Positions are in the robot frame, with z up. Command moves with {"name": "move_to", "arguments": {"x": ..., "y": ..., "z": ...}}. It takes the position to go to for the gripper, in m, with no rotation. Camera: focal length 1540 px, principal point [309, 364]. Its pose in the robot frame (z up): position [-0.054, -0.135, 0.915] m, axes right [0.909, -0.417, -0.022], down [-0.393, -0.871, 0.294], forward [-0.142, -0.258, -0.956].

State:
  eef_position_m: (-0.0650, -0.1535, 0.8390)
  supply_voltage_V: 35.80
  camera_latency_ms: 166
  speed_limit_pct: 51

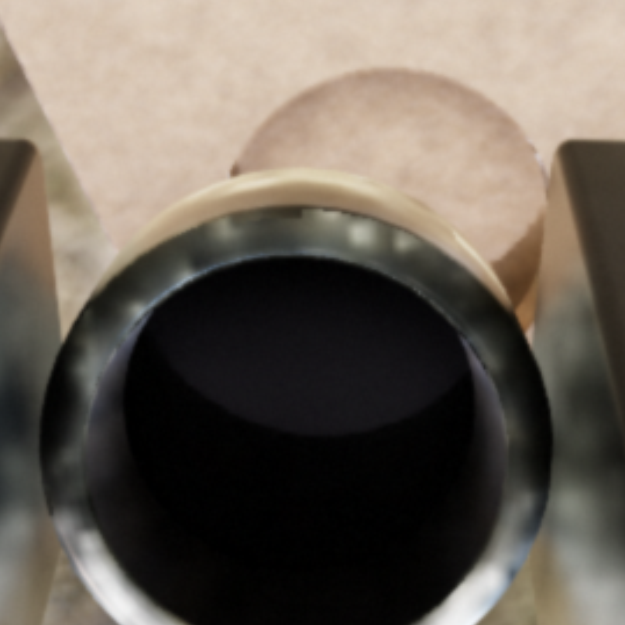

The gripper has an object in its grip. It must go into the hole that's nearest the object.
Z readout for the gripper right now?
0.8390

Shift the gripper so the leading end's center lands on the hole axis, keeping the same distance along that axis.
{"name": "move_to", "arguments": {"x": -0.0596, "y": -0.1547, "z": 0.8390}}

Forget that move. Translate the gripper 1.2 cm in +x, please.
{"name": "move_to", "arguments": {"x": -0.0530, "y": -0.1535, "z": 0.8390}}
